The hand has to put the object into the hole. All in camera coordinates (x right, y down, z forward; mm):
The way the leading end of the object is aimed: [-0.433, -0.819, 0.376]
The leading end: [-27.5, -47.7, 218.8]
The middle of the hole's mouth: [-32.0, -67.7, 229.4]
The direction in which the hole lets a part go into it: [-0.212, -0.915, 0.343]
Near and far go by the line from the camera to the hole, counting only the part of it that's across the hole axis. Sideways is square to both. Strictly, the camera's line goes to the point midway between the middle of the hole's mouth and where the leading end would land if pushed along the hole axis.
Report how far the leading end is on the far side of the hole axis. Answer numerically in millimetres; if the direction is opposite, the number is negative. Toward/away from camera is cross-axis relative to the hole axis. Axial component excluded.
-3.0
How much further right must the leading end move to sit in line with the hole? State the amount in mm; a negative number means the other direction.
0.3
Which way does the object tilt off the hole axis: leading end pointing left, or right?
left
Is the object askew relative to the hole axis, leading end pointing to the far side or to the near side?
far side
